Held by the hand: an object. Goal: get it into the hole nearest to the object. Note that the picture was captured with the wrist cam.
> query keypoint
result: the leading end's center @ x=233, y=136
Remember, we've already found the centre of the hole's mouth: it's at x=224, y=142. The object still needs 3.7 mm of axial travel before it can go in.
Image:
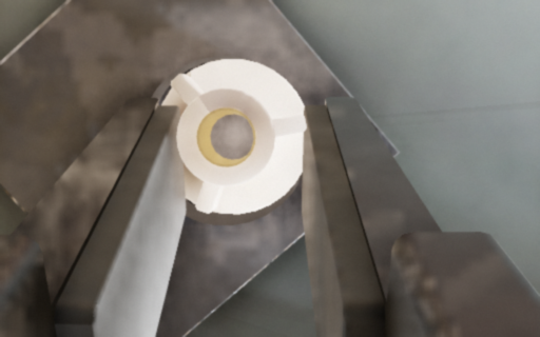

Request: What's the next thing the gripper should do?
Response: Swing the object's rear end 4 degrees down in the image, pivoting on its leading end. Shift the object 2 mm left. Then push it straight in.
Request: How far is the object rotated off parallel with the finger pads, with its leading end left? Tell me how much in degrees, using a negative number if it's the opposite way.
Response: 0
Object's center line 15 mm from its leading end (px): x=227, y=137
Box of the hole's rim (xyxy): [140, 56, 309, 225]
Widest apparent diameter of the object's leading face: 152 px
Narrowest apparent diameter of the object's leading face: 151 px
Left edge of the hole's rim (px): x=139, y=142
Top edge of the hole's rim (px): x=224, y=55
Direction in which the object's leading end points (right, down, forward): [0.00, -0.06, 1.00]
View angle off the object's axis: 3 degrees
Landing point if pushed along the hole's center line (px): x=234, y=135
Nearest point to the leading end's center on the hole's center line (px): x=223, y=144
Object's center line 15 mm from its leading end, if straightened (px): x=229, y=144
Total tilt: 4 degrees
